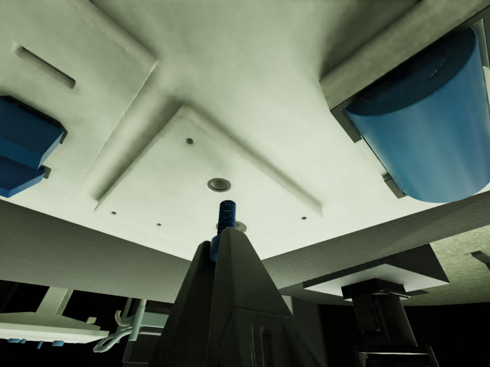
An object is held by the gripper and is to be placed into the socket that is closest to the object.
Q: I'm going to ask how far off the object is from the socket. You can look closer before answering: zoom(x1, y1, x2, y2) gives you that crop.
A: zoom(170, 150, 270, 250)
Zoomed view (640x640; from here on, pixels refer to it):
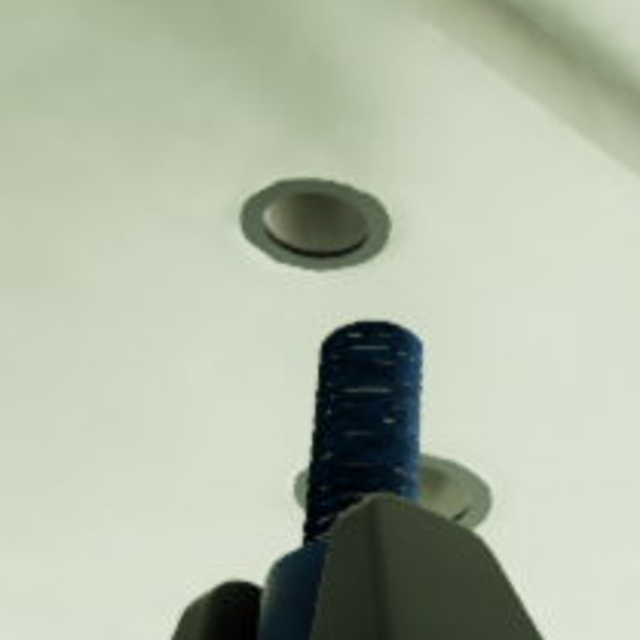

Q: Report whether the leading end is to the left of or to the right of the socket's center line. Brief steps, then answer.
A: Leading end at (371, 348), socket at (316, 226)
Gap along the axis ≈ 13.0 mm
Pushed straight in, it lands at (384, 220)
Its miss has a component of 66.7 px to the right
Scale that way ≈ 11.77 px/mm
Offset = 66.7 / 11.77 = 5.7 mm
So: Right

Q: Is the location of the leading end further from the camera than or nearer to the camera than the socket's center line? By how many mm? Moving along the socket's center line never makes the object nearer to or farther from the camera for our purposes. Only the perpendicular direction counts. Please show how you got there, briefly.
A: Leading end at (371, 348), socket at (316, 226)
Gap along the axis ≈ 13.0 mm
Pushed straight in, it lands at (384, 220)
Its miss has a component of 14.2 px nearer to the camera
Scale that way ≈ 7.24 px/mm
Offset = 14.2 / 7.24 = 2.0 mm
So: 2.0 mm nearer

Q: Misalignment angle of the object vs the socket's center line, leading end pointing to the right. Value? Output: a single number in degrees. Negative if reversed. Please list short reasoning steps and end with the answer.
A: Leading end at (371, 348)
10 mm back along its center line: (364, 457)
If it were straight, that would be at (361, 460)
The difference has a component of 3.2 px to the right
At about 13.45 px/mm, that's 3.2 / 13.45 = 0.2 mm
Its back end leans asin(0.2 / 10) = 1° that way, so its leading end points to the left
So: -1
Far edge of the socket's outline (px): (313, 258)
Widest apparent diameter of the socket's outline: 107 px
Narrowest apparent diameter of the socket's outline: 65 px
